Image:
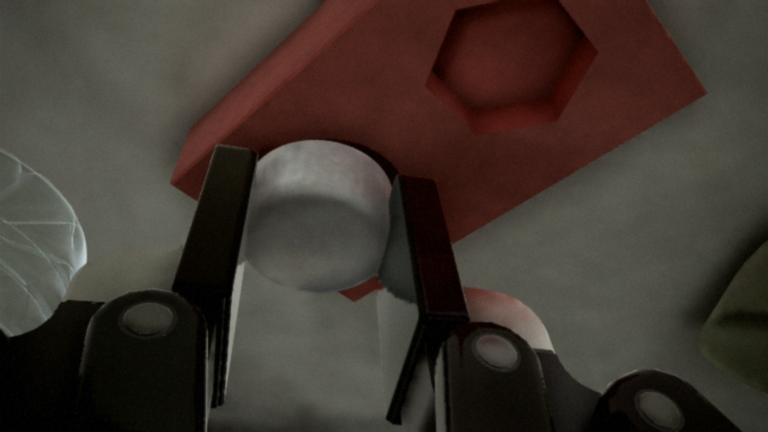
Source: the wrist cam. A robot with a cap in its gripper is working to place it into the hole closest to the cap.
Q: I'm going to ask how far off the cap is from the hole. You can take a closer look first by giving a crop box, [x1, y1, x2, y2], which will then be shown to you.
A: [150, 60, 500, 410]
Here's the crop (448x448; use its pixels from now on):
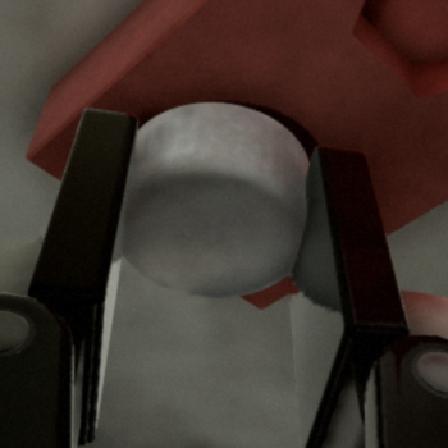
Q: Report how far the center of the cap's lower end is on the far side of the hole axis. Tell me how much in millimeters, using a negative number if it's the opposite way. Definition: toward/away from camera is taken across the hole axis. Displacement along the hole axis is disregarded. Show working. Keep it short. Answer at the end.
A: Leading end at (217, 176), hole at (233, 175)
Gap along the axis ≈ 5.2 mm
Pushed straight in, it lands at (220, 153)
Its miss has a component of 20.8 px nearer to the camera
Scale that way ≈ 4.81 px/mm
Offset = 20.8 / 4.81 = 4.3 mm
So: -4.3
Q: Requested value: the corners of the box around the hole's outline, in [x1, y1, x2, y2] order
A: [140, 101, 326, 238]
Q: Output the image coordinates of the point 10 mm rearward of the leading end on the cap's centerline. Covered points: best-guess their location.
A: (212, 225)
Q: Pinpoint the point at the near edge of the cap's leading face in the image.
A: (224, 102)
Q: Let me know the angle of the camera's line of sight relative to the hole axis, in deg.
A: 43°
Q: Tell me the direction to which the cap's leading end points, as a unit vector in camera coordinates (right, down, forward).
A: [0.01, -0.70, 0.72]
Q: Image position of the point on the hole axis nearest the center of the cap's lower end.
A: (231, 198)
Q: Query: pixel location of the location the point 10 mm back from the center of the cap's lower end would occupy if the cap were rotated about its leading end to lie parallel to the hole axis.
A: (212, 225)
